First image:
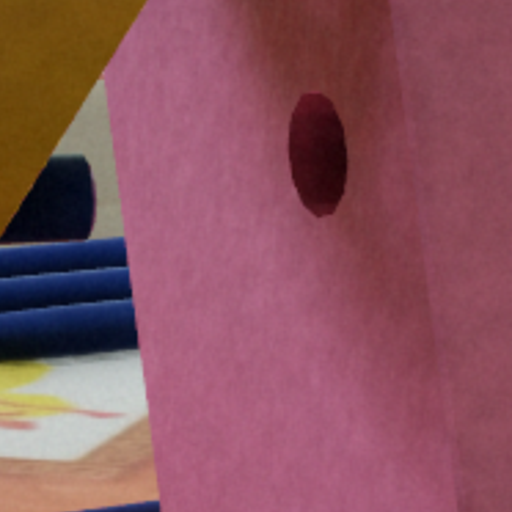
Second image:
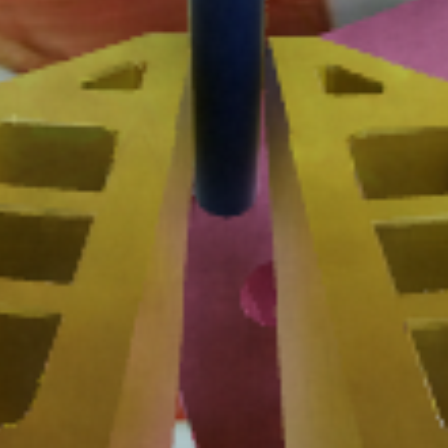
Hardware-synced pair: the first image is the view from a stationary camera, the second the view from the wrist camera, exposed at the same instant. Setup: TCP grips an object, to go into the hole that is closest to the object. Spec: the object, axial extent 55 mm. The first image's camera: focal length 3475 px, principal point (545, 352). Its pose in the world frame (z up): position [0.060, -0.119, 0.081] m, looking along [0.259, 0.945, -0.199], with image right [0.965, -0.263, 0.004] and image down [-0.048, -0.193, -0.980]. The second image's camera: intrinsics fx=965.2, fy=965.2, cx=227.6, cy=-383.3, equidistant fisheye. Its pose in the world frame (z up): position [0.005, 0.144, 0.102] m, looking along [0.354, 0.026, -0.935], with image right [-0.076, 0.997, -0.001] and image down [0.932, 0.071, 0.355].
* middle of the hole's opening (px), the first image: (317, 153)
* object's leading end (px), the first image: (89, 196)
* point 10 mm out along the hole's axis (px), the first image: (207, 162)
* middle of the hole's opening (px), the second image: (282, 292)
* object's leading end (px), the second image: (226, 195)
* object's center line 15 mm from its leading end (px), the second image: (226, 112)
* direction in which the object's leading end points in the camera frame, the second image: [0.00, 0.93, 0.36]
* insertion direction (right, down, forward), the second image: [0.20, 0.92, 0.35]
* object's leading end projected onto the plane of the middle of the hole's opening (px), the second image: (261, 284)
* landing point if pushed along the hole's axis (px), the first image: (332, 176)
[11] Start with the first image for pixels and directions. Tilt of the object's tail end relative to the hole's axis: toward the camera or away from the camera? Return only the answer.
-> away
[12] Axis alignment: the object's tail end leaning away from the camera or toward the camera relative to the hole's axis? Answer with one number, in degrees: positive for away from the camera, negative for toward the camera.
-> 12
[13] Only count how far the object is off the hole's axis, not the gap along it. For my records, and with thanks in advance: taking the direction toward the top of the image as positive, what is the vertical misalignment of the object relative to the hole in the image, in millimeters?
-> -1.9 mm
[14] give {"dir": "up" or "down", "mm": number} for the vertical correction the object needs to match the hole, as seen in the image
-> {"dir": "up", "mm": 1.9}
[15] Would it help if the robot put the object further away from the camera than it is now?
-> Yes
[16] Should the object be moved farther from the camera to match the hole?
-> Yes
